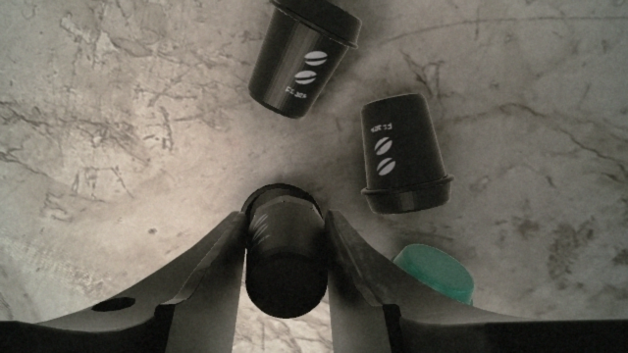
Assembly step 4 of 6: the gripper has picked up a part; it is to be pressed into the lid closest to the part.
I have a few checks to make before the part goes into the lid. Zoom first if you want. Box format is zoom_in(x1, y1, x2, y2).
zoom_in(230, 160, 380, 310)
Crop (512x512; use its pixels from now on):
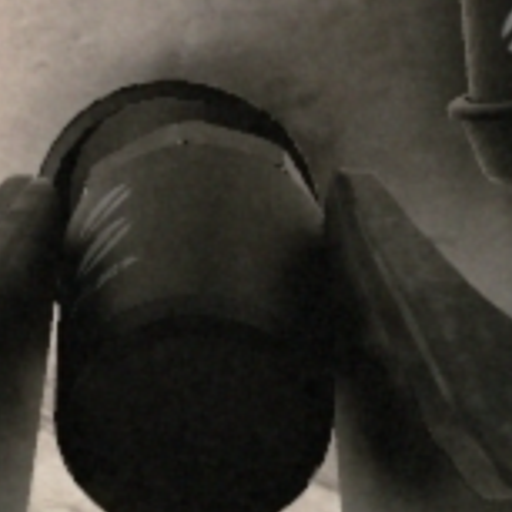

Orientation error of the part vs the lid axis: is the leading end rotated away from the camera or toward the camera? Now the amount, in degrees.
3° toward

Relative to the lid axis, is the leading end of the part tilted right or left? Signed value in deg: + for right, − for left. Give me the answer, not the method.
-6

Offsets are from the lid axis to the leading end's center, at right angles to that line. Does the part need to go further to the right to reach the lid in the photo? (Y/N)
N

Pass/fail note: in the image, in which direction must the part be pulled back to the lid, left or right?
Left

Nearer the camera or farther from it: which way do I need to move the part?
Farther from it.
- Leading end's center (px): (197, 239)
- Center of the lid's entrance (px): (175, 222)
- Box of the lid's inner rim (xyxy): [47, 98, 303, 341]
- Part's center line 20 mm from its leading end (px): (196, 321)
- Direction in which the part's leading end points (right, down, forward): [-0.05, -0.30, 0.95]
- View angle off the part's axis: 25°
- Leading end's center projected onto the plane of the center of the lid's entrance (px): (206, 211)
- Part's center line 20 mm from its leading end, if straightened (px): (179, 306)
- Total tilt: 7°
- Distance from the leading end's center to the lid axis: 4.2 mm
